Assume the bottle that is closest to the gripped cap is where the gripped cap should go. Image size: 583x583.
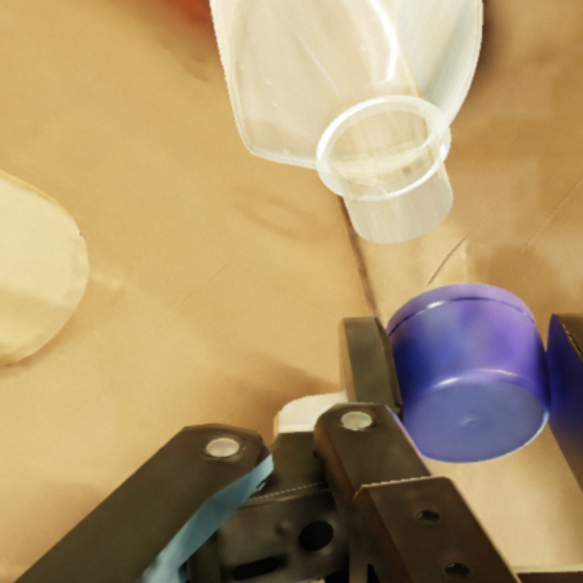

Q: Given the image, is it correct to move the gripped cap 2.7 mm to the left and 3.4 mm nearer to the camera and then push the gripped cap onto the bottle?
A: No. That move goes the wrong way. Tilt the gripped cap's tail end 7 degrees to the right and 9 degrees further from the camera, pivoting on its leading end. Shift the gripped cap 2.7 mm to the left and 3.4 mm further from the camera. Then slide it straight on.
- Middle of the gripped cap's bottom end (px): [458, 333]
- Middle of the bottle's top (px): [402, 210]
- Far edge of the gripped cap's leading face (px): [471, 378]
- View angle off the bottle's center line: 50 degrees
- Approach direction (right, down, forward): [-0.22, -0.81, 0.55]
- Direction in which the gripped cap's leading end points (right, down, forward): [-0.06, -0.75, 0.66]
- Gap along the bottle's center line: 36.9 mm
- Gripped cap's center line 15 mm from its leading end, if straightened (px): [480, 398]
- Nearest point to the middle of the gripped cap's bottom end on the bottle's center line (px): [447, 346]
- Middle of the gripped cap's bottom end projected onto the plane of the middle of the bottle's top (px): [411, 196]
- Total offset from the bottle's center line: 4.4 mm
